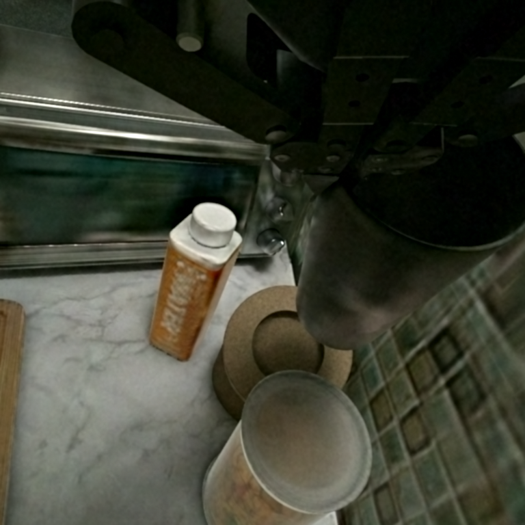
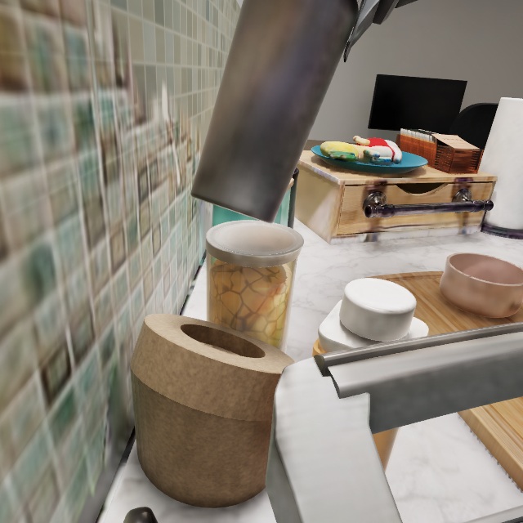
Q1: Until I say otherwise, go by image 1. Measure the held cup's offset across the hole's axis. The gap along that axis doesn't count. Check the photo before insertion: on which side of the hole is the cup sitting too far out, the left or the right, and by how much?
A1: The right, 27.0 mm

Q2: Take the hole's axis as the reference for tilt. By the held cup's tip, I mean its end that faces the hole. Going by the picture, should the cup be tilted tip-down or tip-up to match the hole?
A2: tip-up

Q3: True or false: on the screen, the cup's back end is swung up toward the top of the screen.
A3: True

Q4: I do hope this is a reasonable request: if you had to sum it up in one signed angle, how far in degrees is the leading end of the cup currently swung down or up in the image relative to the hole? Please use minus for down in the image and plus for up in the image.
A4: -5.1°

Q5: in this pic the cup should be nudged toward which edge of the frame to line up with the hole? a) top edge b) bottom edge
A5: b

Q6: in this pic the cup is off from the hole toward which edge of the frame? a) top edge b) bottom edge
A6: a

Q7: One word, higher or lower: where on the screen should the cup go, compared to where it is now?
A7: lower
